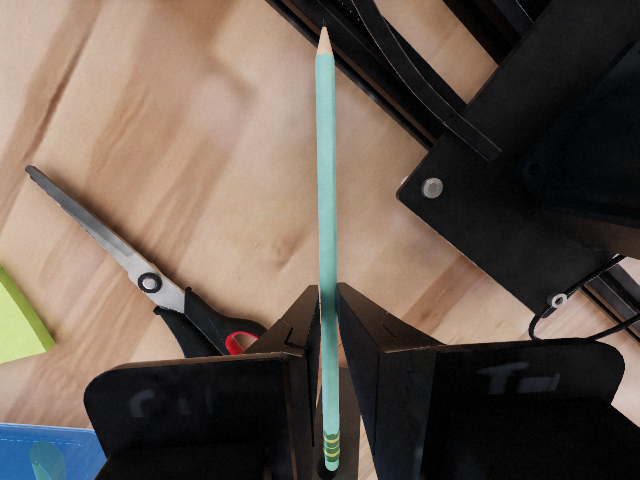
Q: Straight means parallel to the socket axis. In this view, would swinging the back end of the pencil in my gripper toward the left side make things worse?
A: Yes
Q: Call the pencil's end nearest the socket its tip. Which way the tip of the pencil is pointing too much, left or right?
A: It points too much to the right.
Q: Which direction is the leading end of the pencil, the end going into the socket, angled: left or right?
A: right
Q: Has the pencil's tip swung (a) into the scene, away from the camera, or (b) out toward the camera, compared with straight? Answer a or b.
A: b
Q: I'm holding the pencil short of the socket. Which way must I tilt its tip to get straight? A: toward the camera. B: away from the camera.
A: B
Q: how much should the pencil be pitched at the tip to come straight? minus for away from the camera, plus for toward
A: -11°
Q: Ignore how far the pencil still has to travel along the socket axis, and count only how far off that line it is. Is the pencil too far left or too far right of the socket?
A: right
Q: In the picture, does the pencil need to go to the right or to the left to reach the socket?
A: It needs to go to the left.
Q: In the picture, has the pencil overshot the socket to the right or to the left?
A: It has overshot to the right.
